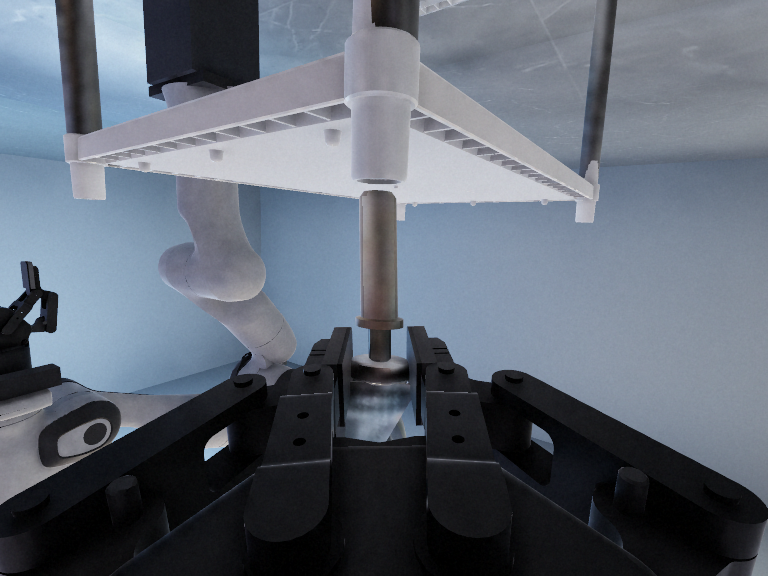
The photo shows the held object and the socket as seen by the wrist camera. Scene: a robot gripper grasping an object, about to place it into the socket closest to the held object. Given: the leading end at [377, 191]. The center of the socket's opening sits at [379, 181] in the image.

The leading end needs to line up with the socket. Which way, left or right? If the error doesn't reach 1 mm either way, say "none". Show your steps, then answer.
Leading end at [377, 191], socket at [379, 181]
Gap along the axis ≈ 3.1 mm
Pushed straight in, it lands at [377, 182]
Its miss has a component of 1.0 px left
Scale that way ≈ 2.75 px/mm
Offset = 1.0 / 2.75 = 0.4 mm
Answer: none
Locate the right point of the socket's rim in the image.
[400, 182]
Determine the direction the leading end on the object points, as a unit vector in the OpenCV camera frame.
[0.02, -0.99, -0.15]
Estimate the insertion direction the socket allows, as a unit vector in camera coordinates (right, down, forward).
[0.03, -0.99, -0.15]
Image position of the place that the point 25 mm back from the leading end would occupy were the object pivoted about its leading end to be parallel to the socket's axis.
[375, 259]
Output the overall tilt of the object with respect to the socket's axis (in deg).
1°
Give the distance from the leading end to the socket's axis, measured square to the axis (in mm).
3.2 mm
